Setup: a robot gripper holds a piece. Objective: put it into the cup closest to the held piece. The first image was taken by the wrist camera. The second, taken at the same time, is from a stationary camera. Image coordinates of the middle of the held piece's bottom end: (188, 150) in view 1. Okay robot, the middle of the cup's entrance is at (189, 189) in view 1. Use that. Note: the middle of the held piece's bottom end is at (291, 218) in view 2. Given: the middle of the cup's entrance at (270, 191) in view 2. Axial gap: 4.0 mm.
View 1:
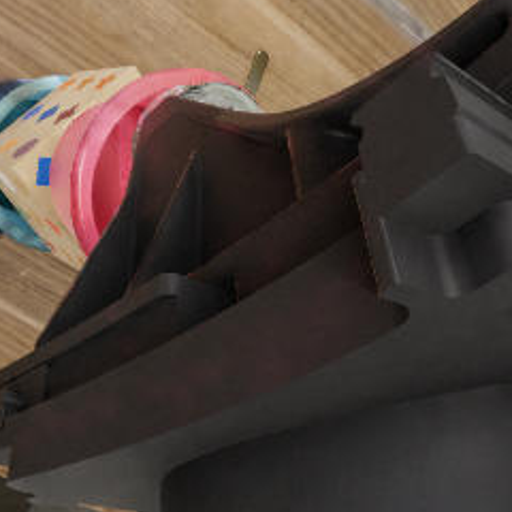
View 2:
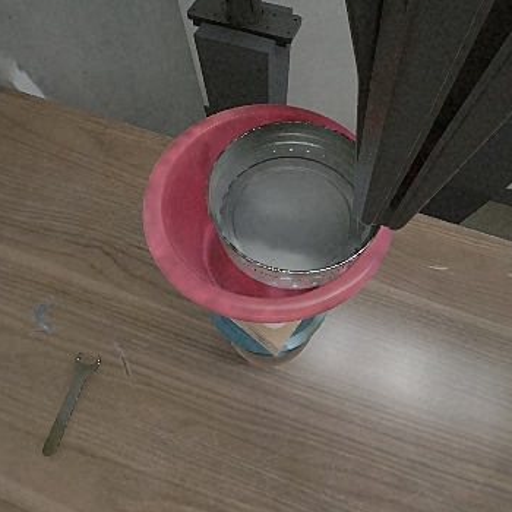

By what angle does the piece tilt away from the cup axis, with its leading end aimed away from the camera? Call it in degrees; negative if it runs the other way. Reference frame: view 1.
0
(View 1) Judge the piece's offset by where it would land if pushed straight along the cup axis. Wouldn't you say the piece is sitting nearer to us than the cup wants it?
Yes
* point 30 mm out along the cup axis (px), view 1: (251, 200)
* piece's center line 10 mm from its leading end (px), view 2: (294, 198)
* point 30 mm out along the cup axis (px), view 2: (270, 104)
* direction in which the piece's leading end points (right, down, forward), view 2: [-0.02, 0.42, 0.91]
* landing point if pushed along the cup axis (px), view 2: (290, 226)
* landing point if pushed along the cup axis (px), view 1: (180, 149)
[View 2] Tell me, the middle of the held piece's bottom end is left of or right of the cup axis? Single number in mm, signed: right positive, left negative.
+6
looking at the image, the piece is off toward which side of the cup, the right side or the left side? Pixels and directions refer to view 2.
the right side
